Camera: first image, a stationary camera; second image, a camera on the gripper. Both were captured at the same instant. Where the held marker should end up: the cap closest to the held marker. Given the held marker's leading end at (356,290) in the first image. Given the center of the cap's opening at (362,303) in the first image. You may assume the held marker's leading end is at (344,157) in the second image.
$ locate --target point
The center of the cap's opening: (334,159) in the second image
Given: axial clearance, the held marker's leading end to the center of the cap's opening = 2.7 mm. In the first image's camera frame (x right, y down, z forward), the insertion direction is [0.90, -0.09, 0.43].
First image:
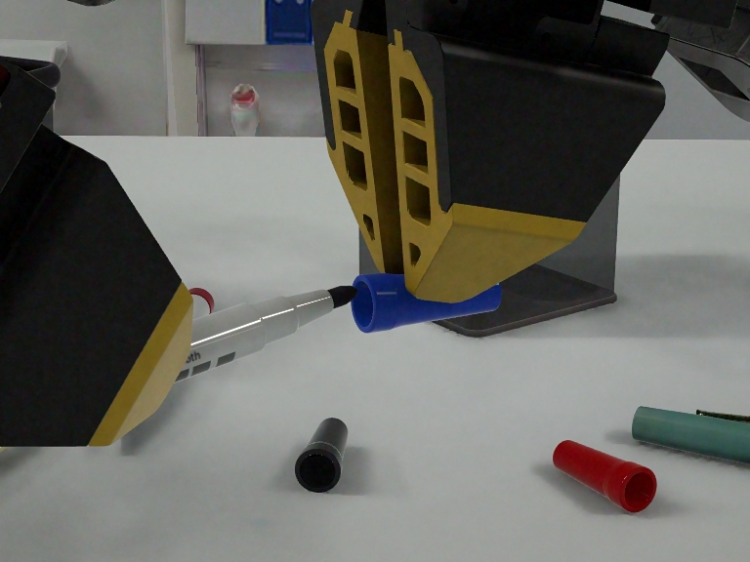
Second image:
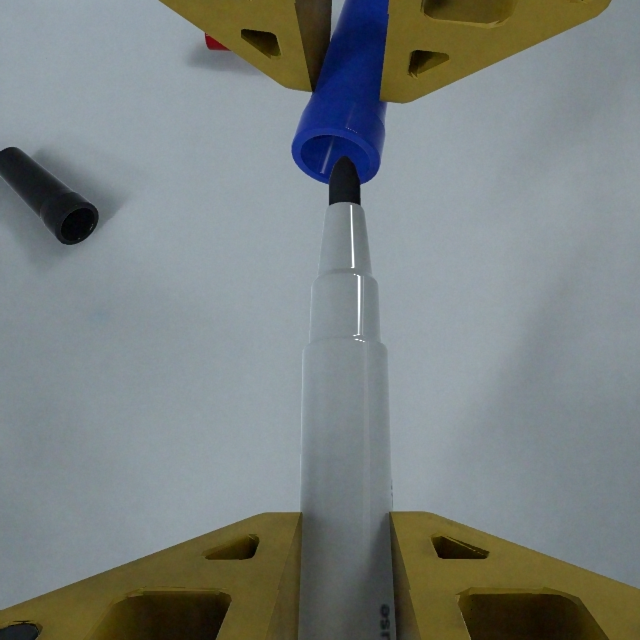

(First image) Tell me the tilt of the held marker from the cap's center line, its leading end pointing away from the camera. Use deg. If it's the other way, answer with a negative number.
7.8

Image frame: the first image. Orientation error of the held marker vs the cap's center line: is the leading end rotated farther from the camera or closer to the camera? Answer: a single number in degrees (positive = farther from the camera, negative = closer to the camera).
7.8

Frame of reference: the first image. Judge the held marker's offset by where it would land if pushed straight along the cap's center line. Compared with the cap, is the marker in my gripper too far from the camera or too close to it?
It's too close to the camera.

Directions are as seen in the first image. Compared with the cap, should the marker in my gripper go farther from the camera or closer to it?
It should go farther from the camera.

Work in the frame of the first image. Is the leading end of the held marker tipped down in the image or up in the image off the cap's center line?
up

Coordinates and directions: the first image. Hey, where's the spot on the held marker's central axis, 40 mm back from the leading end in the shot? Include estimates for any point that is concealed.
(210,341)

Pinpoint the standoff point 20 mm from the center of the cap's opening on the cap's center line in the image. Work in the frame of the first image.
(283,312)

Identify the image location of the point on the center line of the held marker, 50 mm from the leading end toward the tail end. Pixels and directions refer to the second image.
(346,510)

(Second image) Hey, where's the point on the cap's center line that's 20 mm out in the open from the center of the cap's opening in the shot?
(306,271)

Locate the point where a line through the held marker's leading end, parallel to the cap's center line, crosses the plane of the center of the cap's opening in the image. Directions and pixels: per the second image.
(347,142)

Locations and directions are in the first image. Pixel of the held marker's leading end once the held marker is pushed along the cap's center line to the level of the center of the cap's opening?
(367,289)
